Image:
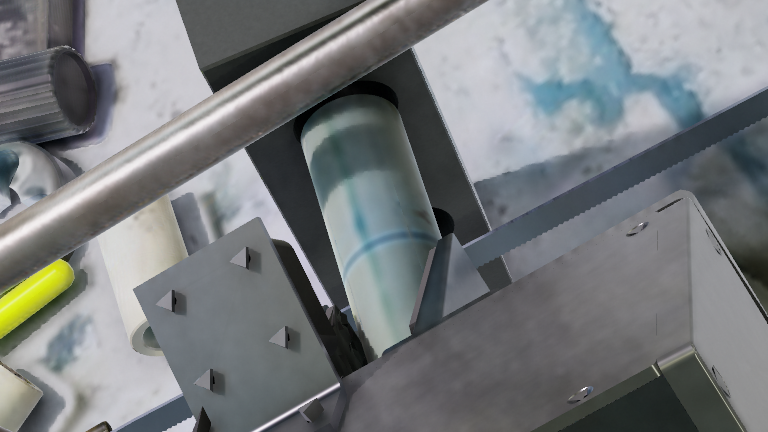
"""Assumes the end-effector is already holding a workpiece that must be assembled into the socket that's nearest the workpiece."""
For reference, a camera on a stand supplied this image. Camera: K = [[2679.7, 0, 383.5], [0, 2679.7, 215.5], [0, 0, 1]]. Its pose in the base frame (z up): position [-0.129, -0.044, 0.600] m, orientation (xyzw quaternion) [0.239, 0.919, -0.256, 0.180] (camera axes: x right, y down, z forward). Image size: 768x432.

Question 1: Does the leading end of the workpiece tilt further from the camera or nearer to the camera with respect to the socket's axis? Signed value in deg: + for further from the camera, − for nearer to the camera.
7
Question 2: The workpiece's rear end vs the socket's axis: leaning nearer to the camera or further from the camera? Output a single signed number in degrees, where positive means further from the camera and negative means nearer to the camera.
-7
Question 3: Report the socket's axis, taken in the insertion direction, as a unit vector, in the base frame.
[-0.06, -1.00, 0.00]
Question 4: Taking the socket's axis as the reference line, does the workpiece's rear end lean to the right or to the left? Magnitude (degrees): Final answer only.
Left, 2°
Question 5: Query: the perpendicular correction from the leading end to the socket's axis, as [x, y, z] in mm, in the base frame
[-0.1, 0.0, 0.1]
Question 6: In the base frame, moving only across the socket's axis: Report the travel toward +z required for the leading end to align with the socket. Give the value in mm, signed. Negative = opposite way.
0.1
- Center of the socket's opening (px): (346, 116)
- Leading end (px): (350, 129)
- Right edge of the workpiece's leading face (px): (399, 112)
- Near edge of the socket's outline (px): (334, 86)
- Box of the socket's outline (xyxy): [293, 80, 398, 151]
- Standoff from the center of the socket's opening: 3.9 mm
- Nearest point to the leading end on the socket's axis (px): (350, 129)
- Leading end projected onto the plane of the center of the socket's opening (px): (345, 117)
